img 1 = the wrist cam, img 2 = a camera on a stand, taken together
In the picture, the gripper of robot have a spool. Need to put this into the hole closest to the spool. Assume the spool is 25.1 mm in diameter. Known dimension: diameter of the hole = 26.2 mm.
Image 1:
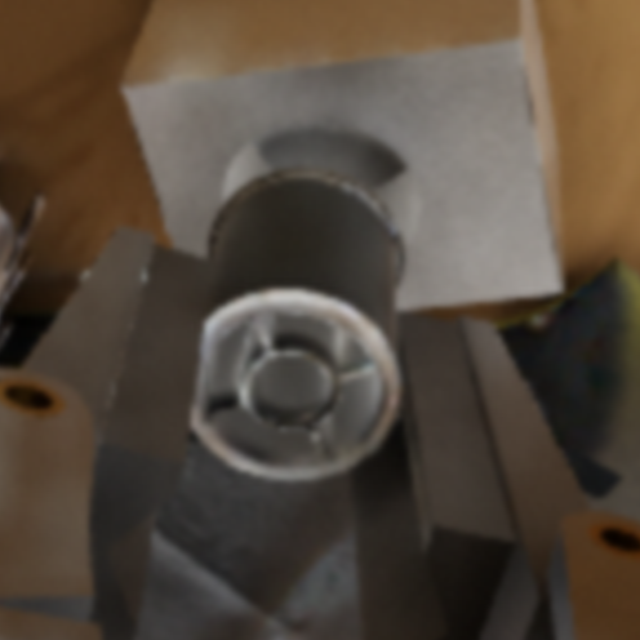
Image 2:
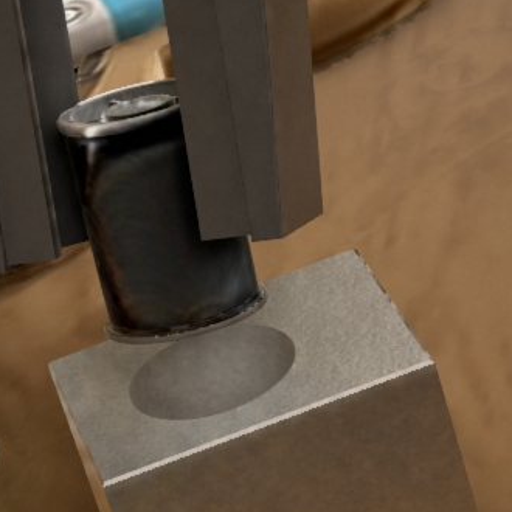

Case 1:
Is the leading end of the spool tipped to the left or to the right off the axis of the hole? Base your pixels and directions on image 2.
Left

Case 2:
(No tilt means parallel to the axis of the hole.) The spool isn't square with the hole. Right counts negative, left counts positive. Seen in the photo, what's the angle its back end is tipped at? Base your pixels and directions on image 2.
-4.5°

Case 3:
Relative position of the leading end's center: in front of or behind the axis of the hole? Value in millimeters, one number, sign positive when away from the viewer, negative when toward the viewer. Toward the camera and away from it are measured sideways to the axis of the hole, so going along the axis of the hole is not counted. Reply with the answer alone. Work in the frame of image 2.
0

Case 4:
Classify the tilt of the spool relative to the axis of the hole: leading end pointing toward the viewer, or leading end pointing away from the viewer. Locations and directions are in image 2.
Toward

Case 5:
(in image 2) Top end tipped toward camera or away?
away
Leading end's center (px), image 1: (306, 256)
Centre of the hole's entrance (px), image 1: (321, 203)
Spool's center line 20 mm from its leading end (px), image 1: (296, 332)
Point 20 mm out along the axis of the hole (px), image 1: (304, 299)
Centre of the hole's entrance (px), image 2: (211, 371)
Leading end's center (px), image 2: (186, 314)
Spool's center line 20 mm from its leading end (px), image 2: (156, 188)
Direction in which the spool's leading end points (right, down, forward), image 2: [0.23, 0.93, 0.28]
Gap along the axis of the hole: 11 mm
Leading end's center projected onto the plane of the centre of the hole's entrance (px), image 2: (206, 374)
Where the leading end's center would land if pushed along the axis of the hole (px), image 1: (314, 205)
